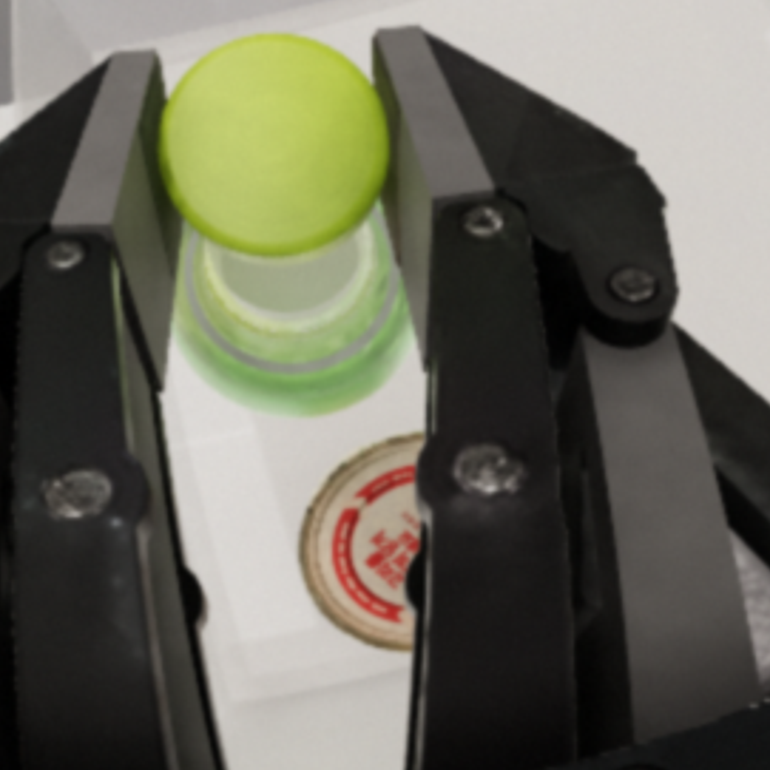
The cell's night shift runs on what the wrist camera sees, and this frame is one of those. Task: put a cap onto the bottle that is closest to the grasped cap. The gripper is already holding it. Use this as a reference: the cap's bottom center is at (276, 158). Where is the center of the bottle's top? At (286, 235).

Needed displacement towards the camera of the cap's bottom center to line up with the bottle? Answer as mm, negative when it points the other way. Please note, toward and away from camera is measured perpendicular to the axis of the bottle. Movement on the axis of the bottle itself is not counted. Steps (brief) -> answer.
Bottom at (276, 158), bottle at (286, 235)
Gap along the axis ≈ 21.3 mm
Pushed straight on, it lands at (283, 201)
Its miss has a component of 34.8 px farther from the camera
Scale that way ≈ 5.78 px/mm
Offset = 34.8 / 5.78 = 6.0 mm
Final answer: 6.0
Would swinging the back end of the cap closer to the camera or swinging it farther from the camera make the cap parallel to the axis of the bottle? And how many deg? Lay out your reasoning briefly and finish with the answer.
Bottom at (276, 158)
10 mm back along its center line: (273, 142)
If it were straight, that would be at (272, 132)
The difference has a component of 9.8 px closer to the camera
At about 7.3 px/mm, that's 9.8 / 7.3 = 1.3 mm
Its back end leans asin(1.3 / 10) = 7° that way, so its bottom points farther from the camera
Final answer: 7 degrees farther
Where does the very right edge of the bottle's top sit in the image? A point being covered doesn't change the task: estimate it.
(364, 222)
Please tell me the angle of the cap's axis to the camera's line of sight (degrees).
12
